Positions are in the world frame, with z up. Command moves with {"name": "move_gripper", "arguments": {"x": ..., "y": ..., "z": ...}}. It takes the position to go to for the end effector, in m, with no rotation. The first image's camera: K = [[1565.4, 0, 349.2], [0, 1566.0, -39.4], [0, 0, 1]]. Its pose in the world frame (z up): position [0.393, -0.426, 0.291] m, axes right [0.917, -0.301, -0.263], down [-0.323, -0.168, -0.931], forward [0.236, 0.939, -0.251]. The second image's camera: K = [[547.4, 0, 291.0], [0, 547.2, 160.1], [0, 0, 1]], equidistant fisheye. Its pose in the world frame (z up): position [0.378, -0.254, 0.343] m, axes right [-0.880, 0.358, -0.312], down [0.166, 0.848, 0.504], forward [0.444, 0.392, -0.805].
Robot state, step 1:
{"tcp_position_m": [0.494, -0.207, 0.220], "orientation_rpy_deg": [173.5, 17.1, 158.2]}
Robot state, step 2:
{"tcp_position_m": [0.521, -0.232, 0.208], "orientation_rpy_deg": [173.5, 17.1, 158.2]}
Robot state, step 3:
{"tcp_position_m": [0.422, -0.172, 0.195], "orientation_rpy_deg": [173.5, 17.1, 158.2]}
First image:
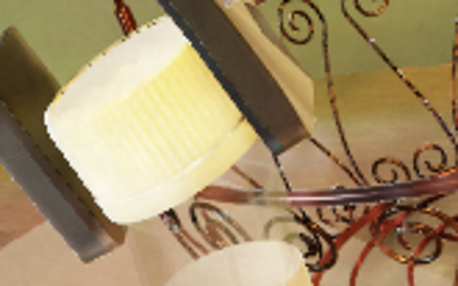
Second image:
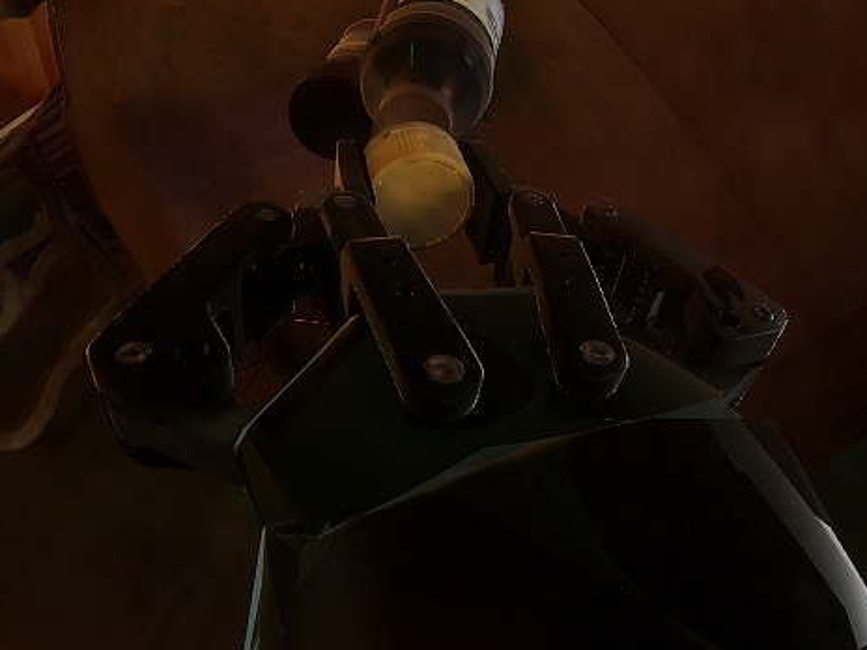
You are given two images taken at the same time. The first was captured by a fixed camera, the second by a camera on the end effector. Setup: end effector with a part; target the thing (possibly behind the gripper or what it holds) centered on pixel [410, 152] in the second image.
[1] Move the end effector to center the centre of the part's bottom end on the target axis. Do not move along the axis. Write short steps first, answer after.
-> Now at [0.422, -0.172, 0.195]
Move by [0.000, -0.004, 0.000]
x: 0.422 + 0.000 = 0.422
y: -0.172 - 0.004 = -0.176
z: 0.195 + 0.000 = 0.195
Final answer: {"name": "move_gripper", "arguments": {"x": 0.422, "y": -0.176, "z": 0.195}}

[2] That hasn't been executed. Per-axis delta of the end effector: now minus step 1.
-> [-0.072, 0.035, -0.025]

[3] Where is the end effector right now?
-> [0.422, -0.172, 0.195]

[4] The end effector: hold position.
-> {"name": "move_gripper", "arguments": {"x": 0.422, "y": -0.172, "z": 0.195}}

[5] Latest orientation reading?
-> [173.5, 17.1, 158.2]
